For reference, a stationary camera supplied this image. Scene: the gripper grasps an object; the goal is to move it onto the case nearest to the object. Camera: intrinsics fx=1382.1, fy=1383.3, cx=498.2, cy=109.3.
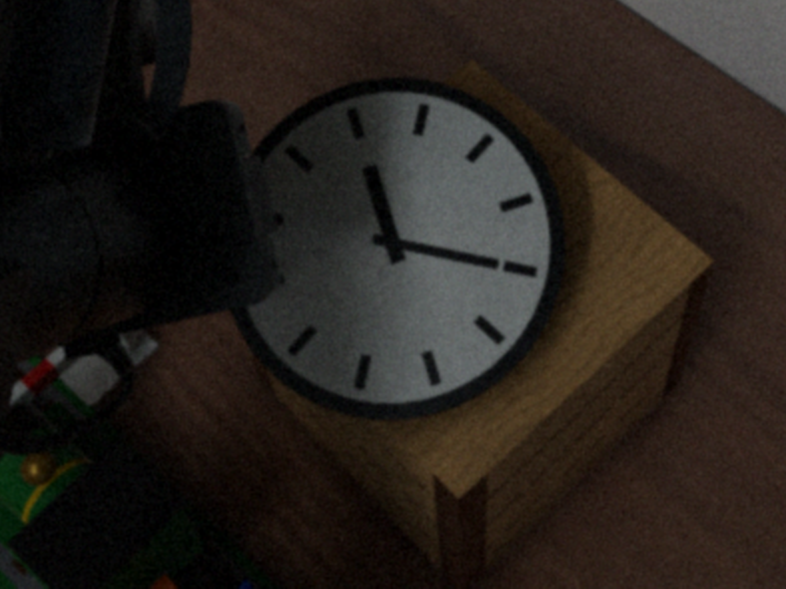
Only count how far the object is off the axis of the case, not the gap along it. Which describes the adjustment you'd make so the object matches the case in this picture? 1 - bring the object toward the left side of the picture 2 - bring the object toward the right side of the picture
2
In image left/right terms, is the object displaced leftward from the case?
Yes
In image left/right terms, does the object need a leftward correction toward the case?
No
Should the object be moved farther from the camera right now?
Yes
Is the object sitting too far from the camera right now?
No
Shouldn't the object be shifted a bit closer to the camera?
No
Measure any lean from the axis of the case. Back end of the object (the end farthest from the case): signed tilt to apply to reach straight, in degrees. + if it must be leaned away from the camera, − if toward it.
20°
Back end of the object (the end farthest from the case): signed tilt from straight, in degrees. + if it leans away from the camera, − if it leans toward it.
-20°
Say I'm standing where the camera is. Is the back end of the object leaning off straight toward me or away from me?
Toward
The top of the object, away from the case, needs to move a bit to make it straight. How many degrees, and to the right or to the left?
3° to the right
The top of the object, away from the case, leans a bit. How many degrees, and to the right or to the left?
3° to the left
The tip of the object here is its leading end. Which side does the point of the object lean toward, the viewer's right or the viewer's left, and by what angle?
The viewer's right, 3°
